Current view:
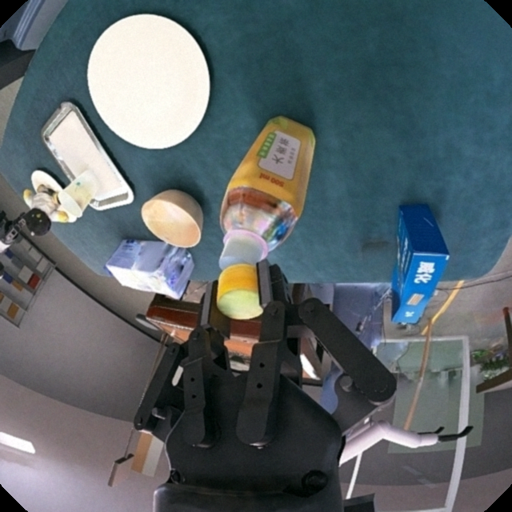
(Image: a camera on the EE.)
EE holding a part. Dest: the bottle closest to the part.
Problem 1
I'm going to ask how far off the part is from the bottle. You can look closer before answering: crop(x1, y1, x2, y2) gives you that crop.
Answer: crop(200, 230, 310, 340)
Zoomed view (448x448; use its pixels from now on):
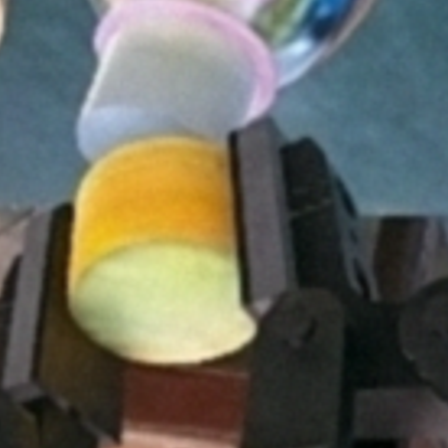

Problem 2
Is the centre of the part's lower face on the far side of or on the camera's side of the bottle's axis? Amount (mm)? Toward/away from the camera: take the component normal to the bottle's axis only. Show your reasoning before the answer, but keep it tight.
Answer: Leading end at (173, 208), bottle at (150, 156)
Gap along the axis ≈ 7.2 mm
Pushed straight on, it lands at (185, 172)
Its miss has a component of 3.8 px away from the camera
Scale that way ≈ 2.98 px/mm
Offset = 3.8 / 2.98 = 1.3 mm
Answer: Far side, 1.3 mm

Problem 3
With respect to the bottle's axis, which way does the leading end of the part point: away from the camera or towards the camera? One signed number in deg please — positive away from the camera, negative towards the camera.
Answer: 18

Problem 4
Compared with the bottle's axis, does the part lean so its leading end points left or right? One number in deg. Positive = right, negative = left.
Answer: -13

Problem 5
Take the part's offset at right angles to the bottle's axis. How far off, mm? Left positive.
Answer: -6.4 mm

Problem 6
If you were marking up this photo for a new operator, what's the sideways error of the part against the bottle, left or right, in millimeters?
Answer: Right, 6.4 mm
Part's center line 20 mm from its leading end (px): (173, 303)
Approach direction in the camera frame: [0.25, -0.78, 0.57]
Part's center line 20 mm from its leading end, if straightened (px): (137, 315)
